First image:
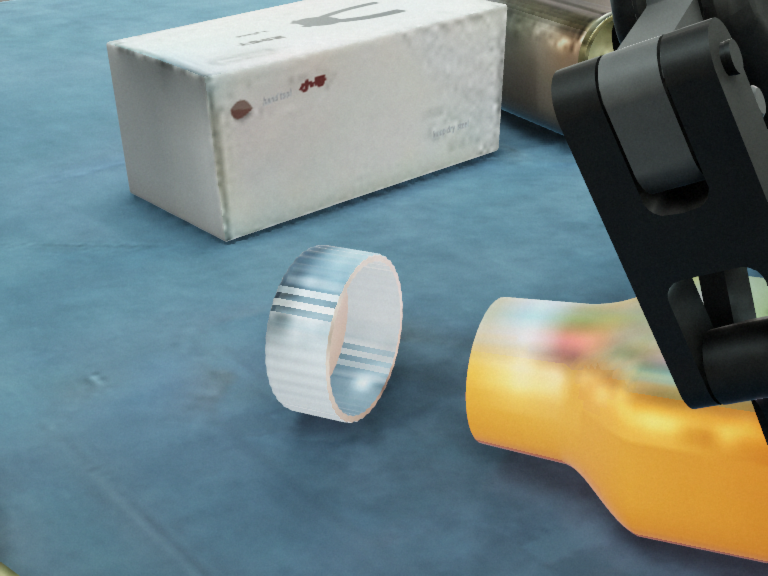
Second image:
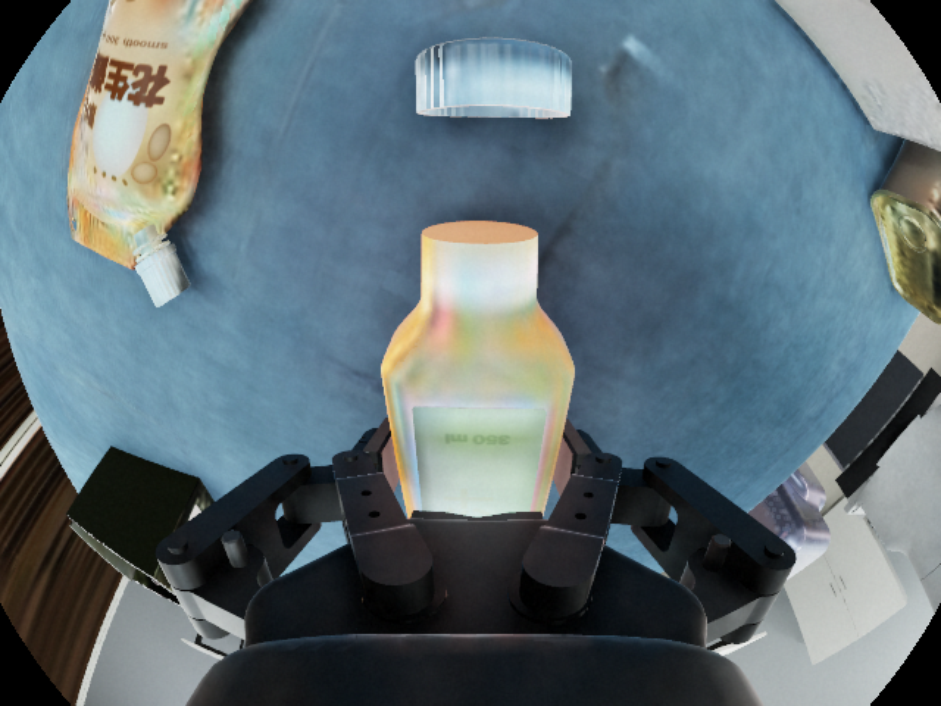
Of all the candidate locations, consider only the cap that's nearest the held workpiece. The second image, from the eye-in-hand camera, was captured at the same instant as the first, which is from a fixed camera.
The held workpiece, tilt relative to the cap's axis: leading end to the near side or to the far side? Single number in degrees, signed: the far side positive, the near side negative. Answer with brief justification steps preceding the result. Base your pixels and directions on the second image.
If it were straight, the held workpiece would be seen about 104° from end-on
It's seen about 101° from end-on
Its tail end leans 104 - 101 = 3° to the near side, so its leading end points to the far side
Answer: 3
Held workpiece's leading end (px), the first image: (495, 370)
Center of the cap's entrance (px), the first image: (366, 338)
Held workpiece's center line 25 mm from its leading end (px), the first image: (603, 387)
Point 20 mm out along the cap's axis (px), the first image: (444, 353)
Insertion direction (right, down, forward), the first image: [-0.90, -0.16, 0.41]
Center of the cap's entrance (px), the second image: (493, 112)
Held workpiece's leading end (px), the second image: (479, 230)
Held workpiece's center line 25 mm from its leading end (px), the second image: (478, 310)
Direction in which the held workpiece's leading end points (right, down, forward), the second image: [0.00, -0.86, -0.51]
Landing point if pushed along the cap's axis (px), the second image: (480, 111)
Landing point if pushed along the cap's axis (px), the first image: (359, 343)
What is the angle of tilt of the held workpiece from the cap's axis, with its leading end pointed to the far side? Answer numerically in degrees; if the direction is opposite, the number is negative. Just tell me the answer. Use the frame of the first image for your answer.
1
